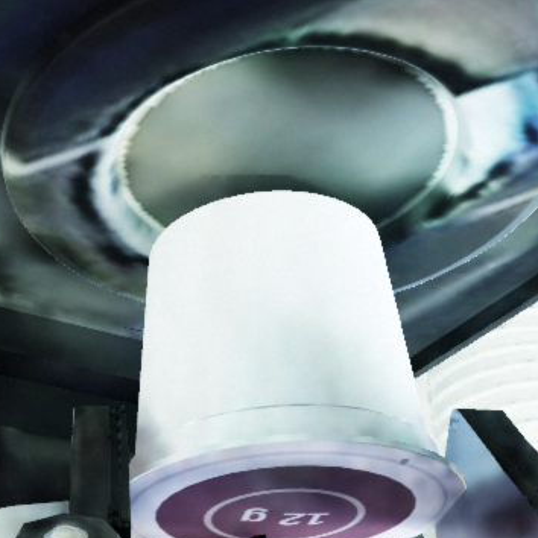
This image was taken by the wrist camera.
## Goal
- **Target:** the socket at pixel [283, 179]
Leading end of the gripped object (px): (262, 254)
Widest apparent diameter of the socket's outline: 373 px
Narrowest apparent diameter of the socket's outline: 221 px
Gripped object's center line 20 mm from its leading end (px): (271, 364)
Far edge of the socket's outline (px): (291, 275)
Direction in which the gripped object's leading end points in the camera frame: [0.00, -0.90, 0.44]
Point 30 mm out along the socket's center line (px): (301, 354)
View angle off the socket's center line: 53.3°
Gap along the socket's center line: 3 mm
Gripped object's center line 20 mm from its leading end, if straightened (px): (272, 363)
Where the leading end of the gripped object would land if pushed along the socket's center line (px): (261, 240)
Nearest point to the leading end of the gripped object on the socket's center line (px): (285, 194)
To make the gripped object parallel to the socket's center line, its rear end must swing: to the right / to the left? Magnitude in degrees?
Right, 0.2°
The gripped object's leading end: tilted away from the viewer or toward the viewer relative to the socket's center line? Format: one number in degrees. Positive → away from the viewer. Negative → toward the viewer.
-1.0
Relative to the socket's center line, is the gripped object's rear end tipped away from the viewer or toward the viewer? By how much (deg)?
Away, 1.0°
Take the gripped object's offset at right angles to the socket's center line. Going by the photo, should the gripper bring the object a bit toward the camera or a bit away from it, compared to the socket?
A bit toward the camera, 15 mm.
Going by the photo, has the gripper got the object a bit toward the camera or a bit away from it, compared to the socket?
A bit away from the camera, 15 mm.
